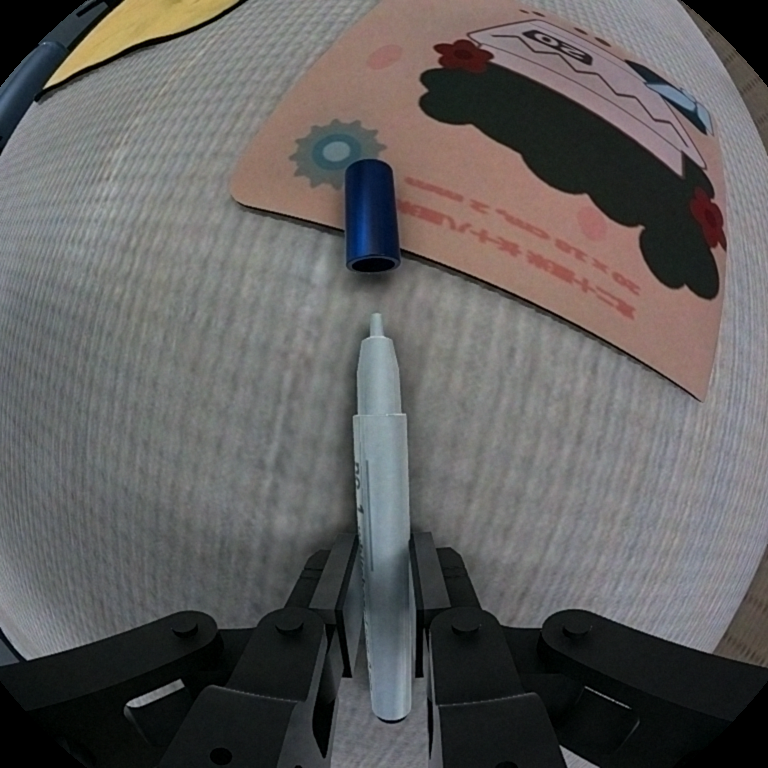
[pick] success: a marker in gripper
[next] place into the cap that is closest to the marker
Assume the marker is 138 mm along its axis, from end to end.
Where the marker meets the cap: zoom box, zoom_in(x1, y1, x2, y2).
zoom_in(200, 220, 460, 480)
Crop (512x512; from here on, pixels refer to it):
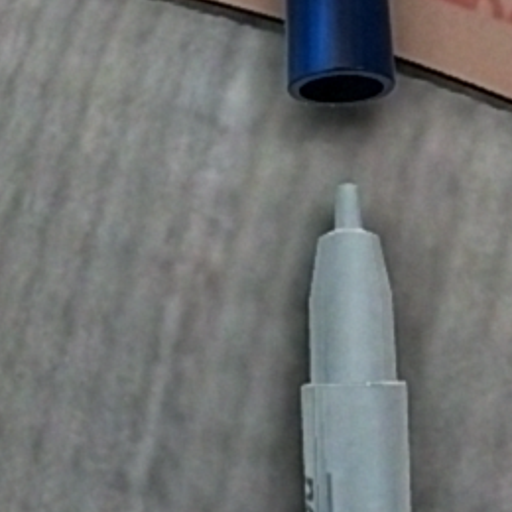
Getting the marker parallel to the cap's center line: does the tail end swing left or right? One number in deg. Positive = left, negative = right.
-1
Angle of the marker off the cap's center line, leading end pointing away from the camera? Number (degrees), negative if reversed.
5
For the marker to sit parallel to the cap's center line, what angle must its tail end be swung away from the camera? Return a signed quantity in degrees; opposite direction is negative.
5
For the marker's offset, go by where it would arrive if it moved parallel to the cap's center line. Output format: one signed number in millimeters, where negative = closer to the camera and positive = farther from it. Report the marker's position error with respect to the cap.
2
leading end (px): [347, 186]
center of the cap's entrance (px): [341, 89]
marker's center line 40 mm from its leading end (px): [357, 486]
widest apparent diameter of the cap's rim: 85 px
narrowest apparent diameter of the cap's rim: 28 px
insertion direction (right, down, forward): [-0.05, -1.00, -0.01]
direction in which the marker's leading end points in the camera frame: [-0.04, -1.00, 0.07]
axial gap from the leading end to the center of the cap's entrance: 13 mm
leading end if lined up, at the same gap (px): [346, 183]
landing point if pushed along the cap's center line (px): [342, 95]
